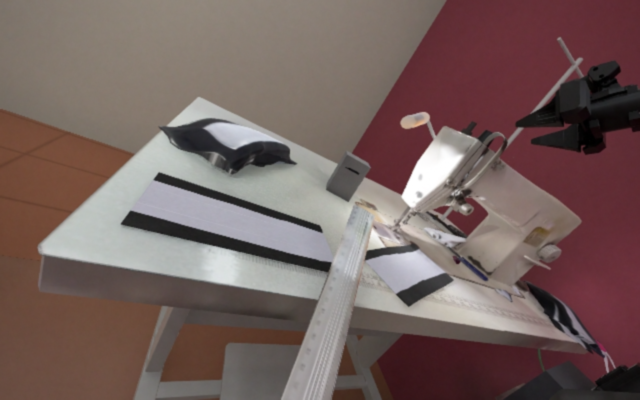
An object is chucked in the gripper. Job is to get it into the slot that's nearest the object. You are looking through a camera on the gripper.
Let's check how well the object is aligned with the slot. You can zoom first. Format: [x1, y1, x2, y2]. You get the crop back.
[300, 140, 430, 270]
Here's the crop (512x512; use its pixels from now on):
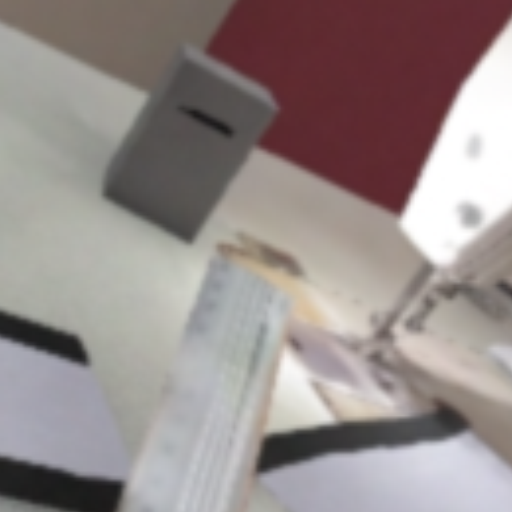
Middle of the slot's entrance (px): [206, 119]
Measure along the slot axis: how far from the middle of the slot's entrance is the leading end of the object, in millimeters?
Hard to tell at this size: probably 177 to 227 mm. A closer look would settle it.
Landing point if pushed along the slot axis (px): [207, 112]
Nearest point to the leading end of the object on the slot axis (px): [253, 286]
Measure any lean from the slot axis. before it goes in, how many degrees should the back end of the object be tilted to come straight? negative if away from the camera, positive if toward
+8°
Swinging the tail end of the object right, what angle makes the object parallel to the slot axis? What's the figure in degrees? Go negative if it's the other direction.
19
